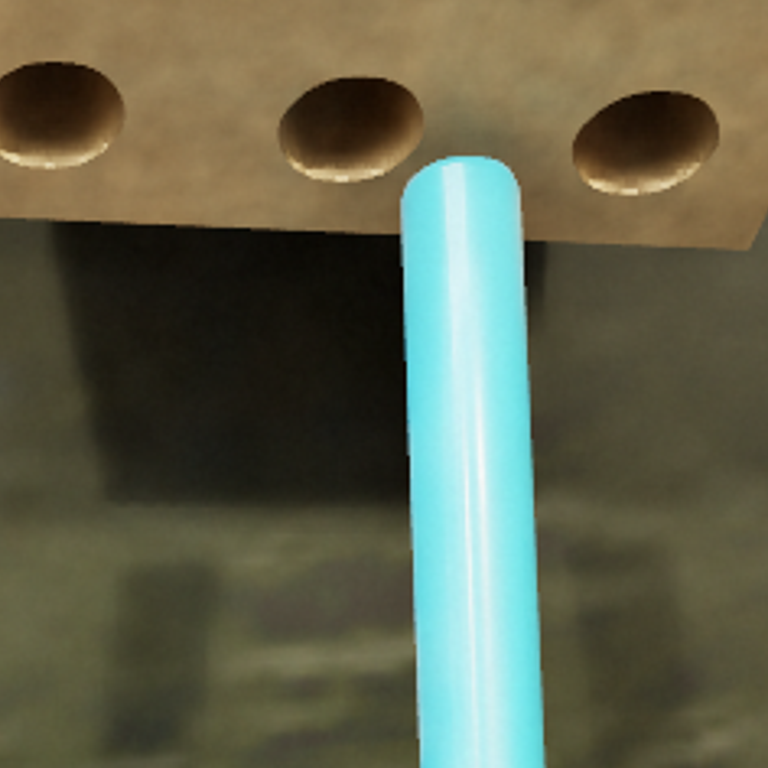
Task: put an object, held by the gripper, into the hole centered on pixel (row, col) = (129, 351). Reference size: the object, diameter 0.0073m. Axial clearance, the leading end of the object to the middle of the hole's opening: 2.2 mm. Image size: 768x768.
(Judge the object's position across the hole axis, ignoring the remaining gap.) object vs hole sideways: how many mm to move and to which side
6 mm, left
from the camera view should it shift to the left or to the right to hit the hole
to the left
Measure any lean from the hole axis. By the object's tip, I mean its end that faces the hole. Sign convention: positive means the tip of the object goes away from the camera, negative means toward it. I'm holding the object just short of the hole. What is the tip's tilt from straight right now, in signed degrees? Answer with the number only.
-6
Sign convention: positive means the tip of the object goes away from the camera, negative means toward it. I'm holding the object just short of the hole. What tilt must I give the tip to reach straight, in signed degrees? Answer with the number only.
6
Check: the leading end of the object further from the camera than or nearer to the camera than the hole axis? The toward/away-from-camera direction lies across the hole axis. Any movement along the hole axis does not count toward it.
Further
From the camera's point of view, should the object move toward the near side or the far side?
Toward the near side.
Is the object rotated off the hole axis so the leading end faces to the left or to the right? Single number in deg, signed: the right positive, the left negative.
2
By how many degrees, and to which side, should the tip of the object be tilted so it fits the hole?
2° to the left
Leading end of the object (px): (459, 183)
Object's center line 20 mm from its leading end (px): (471, 481)
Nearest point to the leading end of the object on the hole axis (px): (353, 160)
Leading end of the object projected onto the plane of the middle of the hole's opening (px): (457, 153)
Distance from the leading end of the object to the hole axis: 7 mm
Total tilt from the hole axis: 6 degrees
